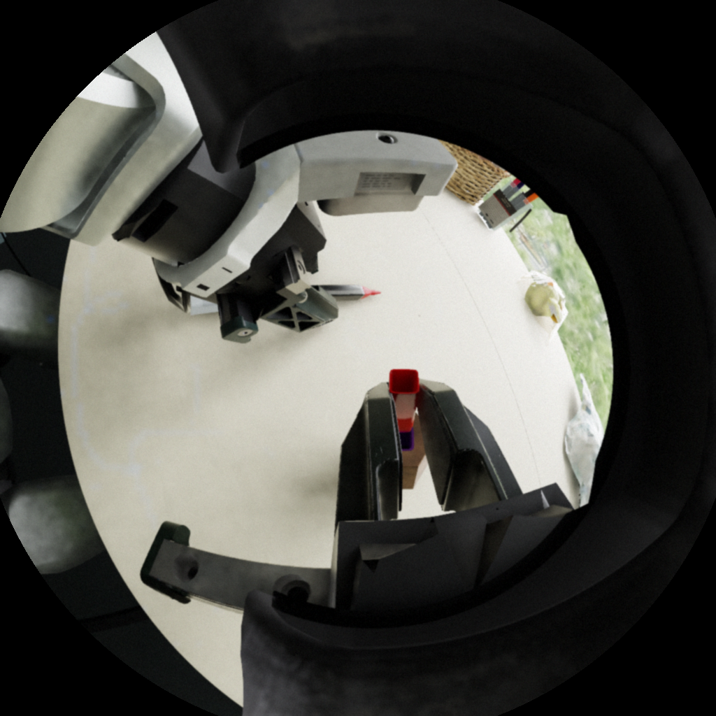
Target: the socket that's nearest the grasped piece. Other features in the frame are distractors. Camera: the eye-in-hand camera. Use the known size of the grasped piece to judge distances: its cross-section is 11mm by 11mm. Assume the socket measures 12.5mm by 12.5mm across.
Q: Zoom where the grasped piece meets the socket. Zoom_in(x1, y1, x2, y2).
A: zoom_in(320, 370, 430, 480)
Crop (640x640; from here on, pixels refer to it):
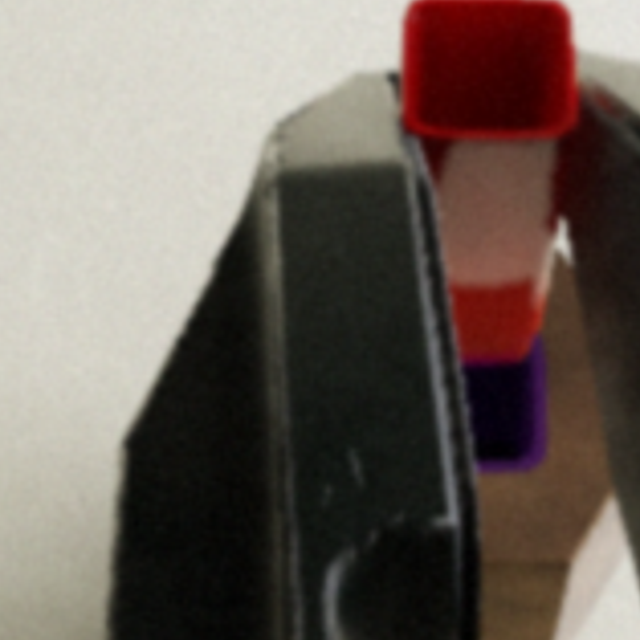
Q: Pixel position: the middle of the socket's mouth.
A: (461, 397)
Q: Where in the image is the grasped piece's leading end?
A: (467, 311)
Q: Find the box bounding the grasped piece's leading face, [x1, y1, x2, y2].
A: [402, 255, 529, 370]
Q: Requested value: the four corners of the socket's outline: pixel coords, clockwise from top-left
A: (391, 335), (532, 334), (535, 461), (386, 461)
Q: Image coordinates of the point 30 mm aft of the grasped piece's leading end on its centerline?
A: (485, 109)
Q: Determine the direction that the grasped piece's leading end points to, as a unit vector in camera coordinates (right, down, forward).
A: [0.10, 0.64, 0.76]
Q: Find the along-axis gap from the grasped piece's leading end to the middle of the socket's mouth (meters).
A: 0.0113 m
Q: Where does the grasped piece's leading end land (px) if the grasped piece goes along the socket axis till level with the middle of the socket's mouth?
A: (465, 379)
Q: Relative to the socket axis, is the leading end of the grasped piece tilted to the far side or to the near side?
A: Far side
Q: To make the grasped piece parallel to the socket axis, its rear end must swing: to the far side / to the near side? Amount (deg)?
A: Far side, 6 degrees
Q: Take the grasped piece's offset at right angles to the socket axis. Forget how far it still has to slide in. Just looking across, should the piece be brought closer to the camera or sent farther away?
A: closer
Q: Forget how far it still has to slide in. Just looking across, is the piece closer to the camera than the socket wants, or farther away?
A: farther away
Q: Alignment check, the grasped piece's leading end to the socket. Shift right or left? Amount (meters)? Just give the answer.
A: Left, 0.0002 m
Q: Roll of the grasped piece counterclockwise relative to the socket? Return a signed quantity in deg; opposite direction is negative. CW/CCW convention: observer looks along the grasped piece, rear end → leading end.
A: -1
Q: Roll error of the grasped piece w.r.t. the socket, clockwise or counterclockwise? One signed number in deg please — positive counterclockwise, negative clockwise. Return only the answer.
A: -1
